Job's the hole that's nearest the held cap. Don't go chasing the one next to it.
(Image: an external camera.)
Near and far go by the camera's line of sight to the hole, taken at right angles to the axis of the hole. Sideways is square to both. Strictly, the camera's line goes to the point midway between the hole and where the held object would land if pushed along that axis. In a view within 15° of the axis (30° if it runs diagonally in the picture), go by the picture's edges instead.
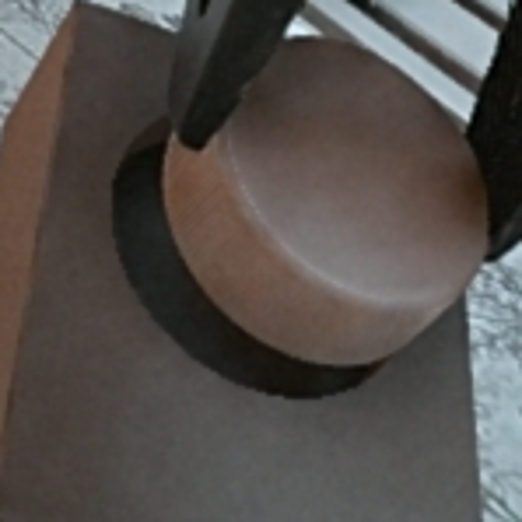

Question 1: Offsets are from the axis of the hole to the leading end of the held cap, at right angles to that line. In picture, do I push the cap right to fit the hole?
No
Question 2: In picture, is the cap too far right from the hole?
Yes
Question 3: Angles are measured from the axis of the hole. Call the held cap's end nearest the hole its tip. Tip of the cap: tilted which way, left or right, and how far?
3° to the left
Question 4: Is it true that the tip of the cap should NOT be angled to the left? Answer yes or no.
yes
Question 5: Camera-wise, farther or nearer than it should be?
Farther
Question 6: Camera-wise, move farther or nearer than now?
Nearer
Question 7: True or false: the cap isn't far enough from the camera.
False
